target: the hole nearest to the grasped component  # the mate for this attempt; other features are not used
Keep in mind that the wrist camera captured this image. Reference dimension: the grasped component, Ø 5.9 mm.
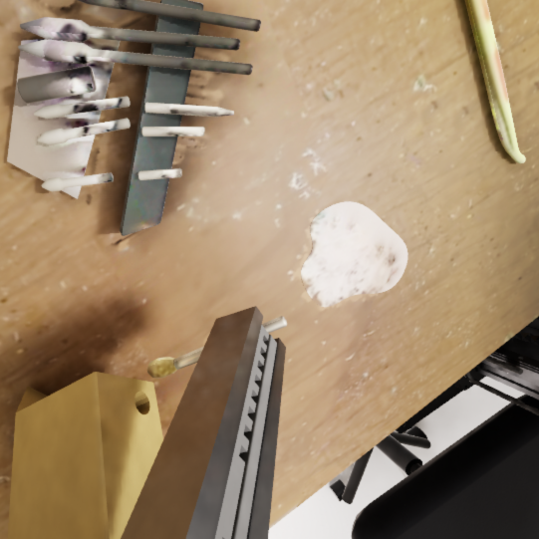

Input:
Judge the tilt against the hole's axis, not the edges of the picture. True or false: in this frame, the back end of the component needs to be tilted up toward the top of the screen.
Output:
True

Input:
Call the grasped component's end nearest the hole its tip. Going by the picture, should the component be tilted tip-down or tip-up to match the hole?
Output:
tip-down

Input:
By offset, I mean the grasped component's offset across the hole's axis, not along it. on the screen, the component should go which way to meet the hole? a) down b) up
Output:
a

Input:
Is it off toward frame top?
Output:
Yes

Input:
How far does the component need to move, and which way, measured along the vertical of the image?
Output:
7 mm toward the bottom

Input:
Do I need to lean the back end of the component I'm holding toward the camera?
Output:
No.

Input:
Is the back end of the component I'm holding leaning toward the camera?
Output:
Yes.

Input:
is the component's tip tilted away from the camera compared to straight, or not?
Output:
yes

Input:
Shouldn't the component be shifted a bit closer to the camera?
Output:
Yes

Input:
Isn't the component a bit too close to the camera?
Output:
No
